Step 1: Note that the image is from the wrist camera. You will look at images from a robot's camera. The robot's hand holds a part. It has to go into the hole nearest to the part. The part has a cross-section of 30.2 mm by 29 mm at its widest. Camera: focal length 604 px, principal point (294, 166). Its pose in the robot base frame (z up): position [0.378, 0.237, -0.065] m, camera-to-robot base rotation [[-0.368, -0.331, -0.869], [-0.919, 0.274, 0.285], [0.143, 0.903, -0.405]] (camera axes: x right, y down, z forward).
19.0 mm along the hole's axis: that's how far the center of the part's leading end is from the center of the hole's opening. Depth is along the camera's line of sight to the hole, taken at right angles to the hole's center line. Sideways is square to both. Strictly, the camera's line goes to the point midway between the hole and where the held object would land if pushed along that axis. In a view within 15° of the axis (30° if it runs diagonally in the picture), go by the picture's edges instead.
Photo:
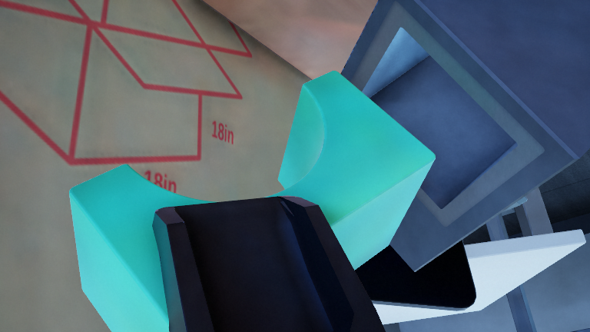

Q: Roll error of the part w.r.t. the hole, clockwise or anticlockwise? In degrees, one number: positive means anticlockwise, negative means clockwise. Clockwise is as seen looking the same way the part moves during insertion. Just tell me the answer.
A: 12.9

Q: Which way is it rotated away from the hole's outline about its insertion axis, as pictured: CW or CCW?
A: CCW

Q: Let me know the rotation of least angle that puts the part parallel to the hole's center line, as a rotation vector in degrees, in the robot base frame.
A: [1, -6, 7]

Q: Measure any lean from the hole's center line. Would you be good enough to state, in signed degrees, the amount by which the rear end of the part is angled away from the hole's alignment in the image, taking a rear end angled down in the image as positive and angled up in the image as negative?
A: -5.6°

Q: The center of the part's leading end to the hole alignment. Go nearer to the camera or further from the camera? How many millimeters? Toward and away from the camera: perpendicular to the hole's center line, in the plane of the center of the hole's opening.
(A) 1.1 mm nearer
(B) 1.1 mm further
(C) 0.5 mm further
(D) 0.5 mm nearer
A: B

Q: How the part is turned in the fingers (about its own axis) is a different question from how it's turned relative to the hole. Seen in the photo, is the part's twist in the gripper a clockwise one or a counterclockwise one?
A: It's a counterclockwise twist.

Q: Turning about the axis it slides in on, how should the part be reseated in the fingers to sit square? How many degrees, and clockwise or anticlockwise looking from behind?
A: 7.9 degrees clockwise

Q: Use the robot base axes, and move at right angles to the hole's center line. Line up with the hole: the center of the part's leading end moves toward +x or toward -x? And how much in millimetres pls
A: 1.8 mm -x

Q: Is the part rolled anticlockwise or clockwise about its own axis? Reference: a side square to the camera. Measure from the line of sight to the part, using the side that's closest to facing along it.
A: Anticlockwise

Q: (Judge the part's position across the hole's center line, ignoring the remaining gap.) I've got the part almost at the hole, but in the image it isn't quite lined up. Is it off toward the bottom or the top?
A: top

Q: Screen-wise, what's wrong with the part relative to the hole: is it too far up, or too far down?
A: It's too far up on the screen.

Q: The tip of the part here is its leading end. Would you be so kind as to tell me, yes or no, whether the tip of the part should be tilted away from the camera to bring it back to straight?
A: No

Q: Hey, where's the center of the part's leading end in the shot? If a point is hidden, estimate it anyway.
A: (364, 159)

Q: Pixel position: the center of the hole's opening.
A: (422, 126)

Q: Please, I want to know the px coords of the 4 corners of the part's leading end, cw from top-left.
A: (335, 68), (438, 155), (390, 244), (306, 163)

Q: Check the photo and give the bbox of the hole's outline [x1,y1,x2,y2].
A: [349, 26, 518, 209]

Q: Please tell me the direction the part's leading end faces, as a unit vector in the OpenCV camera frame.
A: [0.73, -0.40, 0.55]

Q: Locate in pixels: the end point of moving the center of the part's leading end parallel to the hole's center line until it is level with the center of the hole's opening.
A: (419, 117)

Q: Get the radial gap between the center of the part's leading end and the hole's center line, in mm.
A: 2.4
